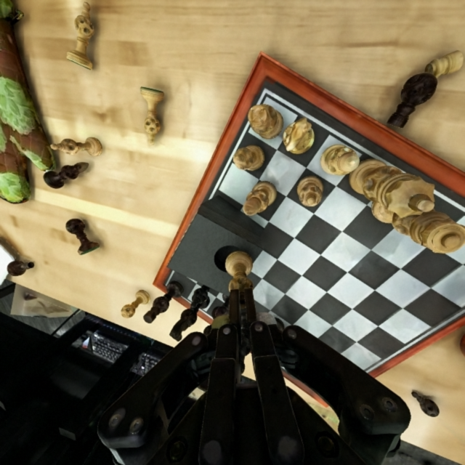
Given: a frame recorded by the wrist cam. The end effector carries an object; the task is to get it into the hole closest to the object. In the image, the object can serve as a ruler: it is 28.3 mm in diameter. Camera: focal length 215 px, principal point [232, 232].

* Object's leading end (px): [238, 262]
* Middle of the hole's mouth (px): [229, 259]
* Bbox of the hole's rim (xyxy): [214, 245, 245, 272]
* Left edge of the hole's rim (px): [213, 259]
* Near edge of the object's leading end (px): [238, 250]
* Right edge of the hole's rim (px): [245, 258]
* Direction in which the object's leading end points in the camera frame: [-0.01, -0.36, 0.93]
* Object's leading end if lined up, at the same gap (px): [229, 262]
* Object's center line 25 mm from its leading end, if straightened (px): [239, 276]
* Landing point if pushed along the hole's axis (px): [238, 259]
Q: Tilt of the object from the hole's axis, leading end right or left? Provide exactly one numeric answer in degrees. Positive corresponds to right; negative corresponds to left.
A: 0
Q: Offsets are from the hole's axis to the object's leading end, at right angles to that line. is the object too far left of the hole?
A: no
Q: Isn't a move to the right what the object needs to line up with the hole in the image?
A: No
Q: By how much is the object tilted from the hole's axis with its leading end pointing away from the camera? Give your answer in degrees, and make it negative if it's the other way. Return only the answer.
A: 2
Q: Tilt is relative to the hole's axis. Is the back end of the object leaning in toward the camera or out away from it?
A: toward
